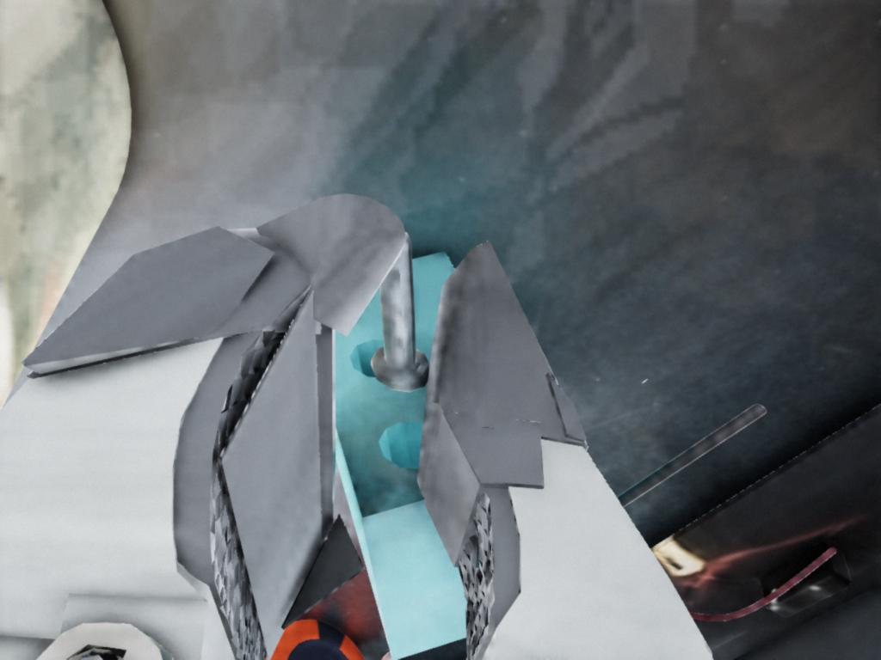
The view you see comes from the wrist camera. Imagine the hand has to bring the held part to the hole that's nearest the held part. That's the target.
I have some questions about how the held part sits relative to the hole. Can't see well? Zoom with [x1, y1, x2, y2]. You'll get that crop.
[280, 240, 570, 530]
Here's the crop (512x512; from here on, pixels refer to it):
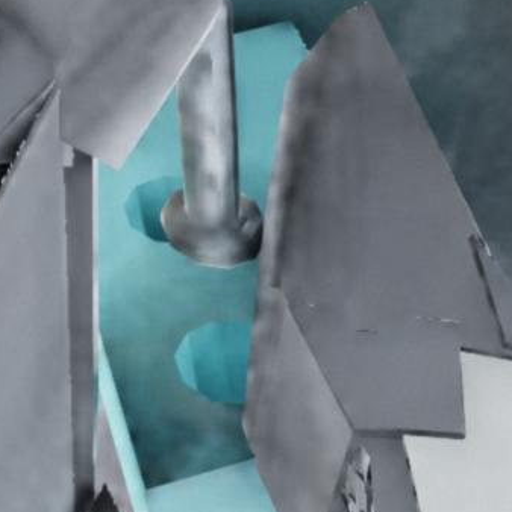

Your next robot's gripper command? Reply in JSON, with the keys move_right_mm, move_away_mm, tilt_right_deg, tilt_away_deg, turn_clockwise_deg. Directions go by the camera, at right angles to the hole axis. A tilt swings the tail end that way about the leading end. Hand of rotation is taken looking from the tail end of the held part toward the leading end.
{"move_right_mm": 0.0, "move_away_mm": 0.1, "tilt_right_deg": -4, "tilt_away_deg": 2, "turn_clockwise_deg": 0}

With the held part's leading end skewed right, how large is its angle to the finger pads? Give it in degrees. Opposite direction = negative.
6.0
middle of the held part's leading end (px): (214, 233)
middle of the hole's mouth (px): (233, 361)
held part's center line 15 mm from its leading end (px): (204, 69)
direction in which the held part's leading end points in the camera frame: [0.01, 0.75, 0.66]
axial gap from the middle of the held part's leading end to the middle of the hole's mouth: 13.6 mm
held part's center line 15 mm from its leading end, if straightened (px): (189, 67)
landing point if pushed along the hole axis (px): (233, 361)
